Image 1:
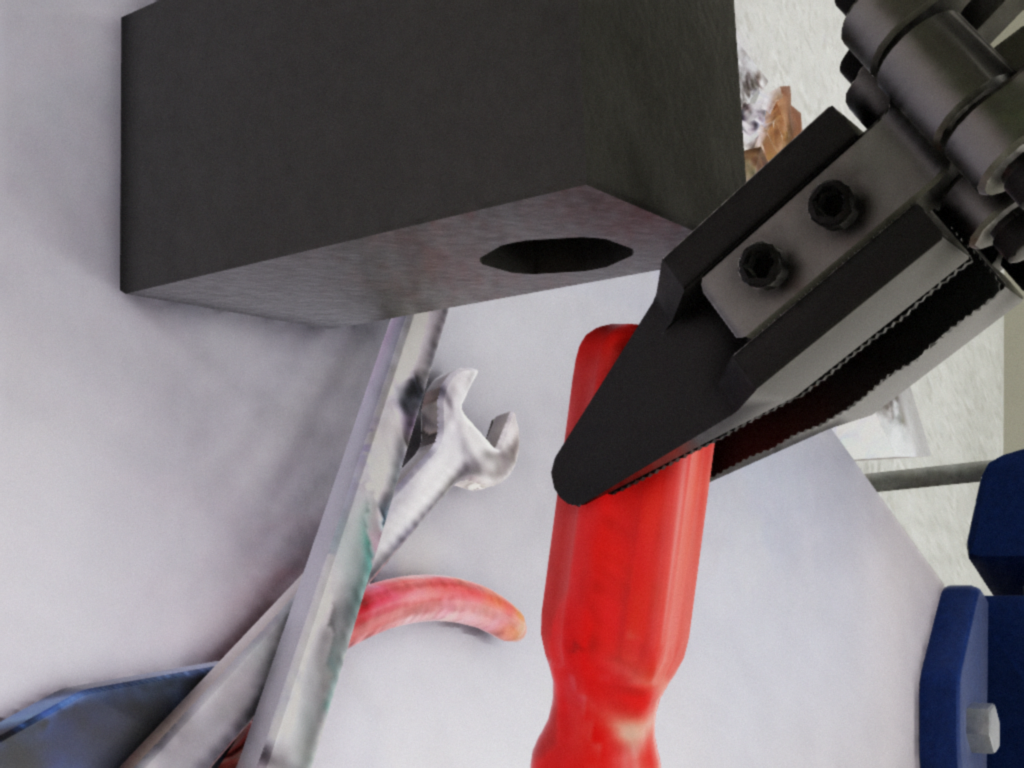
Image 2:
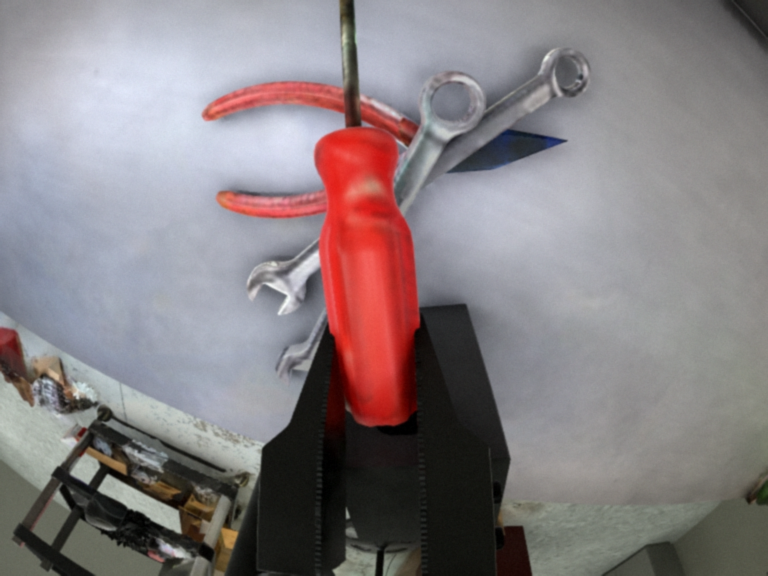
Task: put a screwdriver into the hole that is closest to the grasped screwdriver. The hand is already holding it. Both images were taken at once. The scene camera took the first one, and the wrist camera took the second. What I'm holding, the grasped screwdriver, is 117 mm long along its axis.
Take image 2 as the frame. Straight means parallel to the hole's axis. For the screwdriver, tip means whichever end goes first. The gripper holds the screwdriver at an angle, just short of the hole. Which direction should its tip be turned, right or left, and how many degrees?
Right, 2 degrees
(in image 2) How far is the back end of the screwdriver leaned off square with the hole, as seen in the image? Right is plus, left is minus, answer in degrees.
2°
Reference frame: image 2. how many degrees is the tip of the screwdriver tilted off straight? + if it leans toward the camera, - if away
+13°
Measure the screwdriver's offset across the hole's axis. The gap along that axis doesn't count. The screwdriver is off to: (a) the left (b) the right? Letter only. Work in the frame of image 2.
a
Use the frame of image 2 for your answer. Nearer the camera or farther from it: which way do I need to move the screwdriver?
Farther from it.
